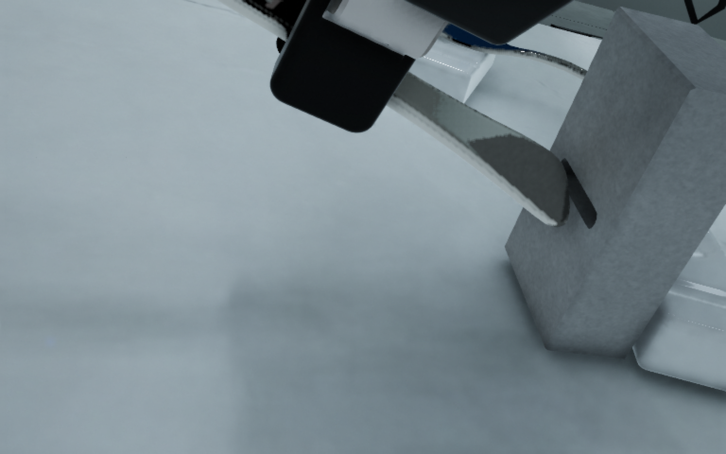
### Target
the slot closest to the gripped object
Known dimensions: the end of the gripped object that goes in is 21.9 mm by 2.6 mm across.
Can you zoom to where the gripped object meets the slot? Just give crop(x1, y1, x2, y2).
crop(330, 30, 600, 300)
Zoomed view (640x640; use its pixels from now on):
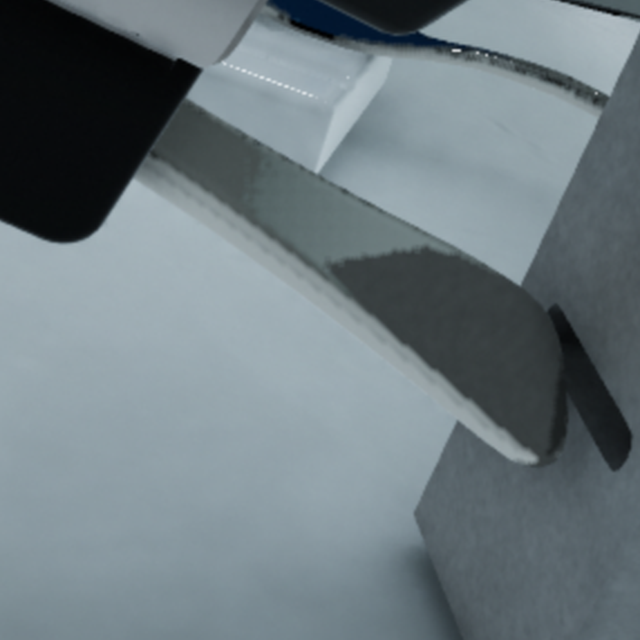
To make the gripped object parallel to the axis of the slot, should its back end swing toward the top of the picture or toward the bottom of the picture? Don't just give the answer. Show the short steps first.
Leading end at (561, 400)
30 mm back along its center line: (311, 246)
If it were straight, that would be at (262, 350)
The difference has a component of 110.3 px toward the top of the picture
At about 11.31 px/mm, that's 110.3 / 11.31 = 9.8 mm
Its back end leans asin(9.8 / 30) = 19° that way, so its leading end points toward the bottom of the picture
Answer: down
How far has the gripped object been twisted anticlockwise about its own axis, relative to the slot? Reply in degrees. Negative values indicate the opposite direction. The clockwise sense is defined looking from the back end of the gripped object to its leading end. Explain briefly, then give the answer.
Across its leading end, its midline runs from (553, 406) to (569, 394)
Matched to the slot, that would run from (553, 408) to (568, 392)
So it's rolled about 17° clockwise
Answer: -17
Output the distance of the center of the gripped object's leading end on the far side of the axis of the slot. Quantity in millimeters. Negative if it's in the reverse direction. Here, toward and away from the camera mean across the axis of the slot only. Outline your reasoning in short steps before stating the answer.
Leading end at (561, 400), slot at (583, 384)
Gap along the axis ≈ 2.7 mm
Pushed straight in, it lands at (586, 404)
Its miss has a component of 7.0 px nearer to the camera
Scale that way ≈ 5.26 px/mm
Offset = 7.0 / 5.26 = 1.3 mm
Answer: -1.3
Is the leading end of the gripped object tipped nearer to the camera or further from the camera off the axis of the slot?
further
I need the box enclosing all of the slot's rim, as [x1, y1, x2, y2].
[539, 303, 632, 471]
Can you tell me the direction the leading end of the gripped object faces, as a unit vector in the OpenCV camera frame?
[0.82, 0.44, 0.35]
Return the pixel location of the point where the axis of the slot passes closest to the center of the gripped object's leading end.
(558, 379)
